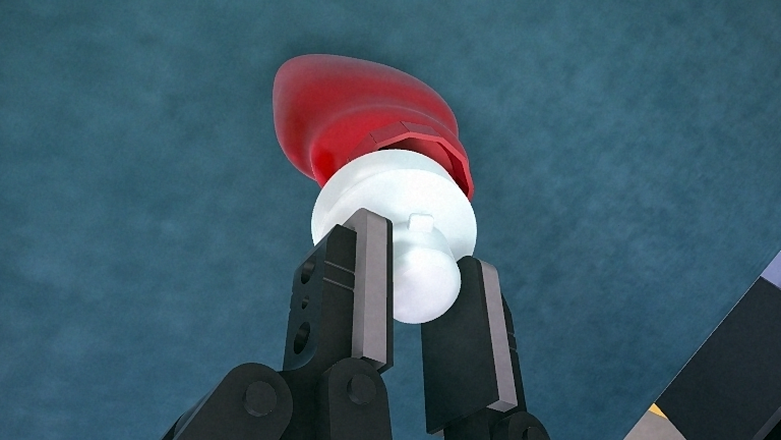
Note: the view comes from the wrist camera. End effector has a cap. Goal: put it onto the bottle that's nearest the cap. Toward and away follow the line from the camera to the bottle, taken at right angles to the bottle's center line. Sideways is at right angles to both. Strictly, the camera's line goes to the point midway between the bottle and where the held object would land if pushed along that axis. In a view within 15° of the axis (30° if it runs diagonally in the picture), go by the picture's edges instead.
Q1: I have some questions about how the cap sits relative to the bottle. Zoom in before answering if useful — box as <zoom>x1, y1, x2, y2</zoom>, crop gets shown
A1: <zoom>230, 40, 510, 320</zoom>
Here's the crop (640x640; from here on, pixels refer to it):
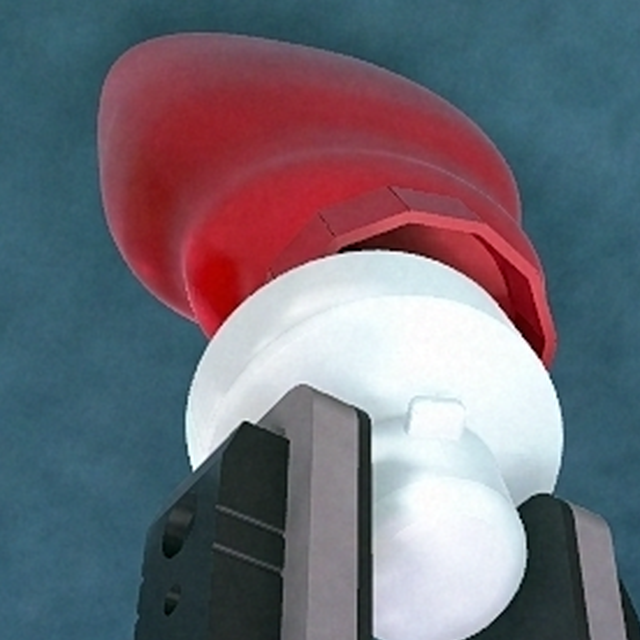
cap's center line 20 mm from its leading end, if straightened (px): [392, 481]
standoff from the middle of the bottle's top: 4.1 mm
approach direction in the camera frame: [-0.18, -0.37, 0.91]
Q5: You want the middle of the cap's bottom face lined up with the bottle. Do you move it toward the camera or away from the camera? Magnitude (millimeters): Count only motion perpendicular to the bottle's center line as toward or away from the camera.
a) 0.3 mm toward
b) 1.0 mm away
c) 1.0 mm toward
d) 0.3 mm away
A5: c
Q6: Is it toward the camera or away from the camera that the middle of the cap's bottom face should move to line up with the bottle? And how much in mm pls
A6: 1.0 mm toward
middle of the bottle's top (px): [414, 356]
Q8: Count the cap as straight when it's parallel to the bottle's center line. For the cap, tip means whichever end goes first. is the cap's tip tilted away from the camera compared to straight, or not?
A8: no
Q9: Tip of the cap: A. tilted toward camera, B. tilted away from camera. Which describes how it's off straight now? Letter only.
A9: A
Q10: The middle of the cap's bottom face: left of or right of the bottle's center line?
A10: left
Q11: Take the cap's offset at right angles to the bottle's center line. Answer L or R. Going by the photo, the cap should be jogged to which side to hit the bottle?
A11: R
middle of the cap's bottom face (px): [359, 411]
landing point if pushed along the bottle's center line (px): [353, 399]
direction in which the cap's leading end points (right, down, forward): [-0.23, -0.46, 0.86]
